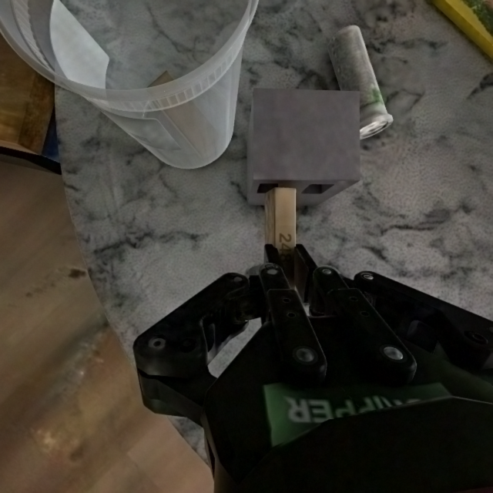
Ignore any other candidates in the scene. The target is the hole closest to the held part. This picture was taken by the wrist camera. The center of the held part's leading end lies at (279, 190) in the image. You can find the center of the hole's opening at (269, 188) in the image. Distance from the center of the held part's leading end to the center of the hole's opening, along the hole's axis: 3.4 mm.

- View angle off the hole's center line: 76°
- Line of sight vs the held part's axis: 80°
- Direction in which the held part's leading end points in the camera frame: [0.01, -1.00, -0.04]
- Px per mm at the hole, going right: 1.4
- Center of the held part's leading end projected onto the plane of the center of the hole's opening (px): (279, 185)
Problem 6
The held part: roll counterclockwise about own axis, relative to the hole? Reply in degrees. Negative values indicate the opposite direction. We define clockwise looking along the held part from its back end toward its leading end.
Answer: -8
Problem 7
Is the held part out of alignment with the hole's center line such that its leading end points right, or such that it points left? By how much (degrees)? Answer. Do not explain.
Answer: Right, 1°
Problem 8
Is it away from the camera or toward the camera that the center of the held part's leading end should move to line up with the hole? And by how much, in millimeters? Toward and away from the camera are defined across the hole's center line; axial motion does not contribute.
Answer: Can't tell exactly from this view: probably between 3.0 mm away and 15.0 mm away. I'd look again from closer, or from another side.
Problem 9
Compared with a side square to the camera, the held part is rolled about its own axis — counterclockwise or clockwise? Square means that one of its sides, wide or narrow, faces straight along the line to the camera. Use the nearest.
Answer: Clockwise
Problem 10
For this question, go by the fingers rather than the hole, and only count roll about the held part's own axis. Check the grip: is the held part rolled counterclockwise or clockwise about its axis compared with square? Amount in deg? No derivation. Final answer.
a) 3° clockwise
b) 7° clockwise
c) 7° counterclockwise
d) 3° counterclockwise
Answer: b
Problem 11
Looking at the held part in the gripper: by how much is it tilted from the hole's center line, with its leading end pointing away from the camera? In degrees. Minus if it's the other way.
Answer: -4
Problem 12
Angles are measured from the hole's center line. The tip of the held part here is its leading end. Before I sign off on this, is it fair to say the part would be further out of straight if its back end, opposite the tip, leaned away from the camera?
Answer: Yes
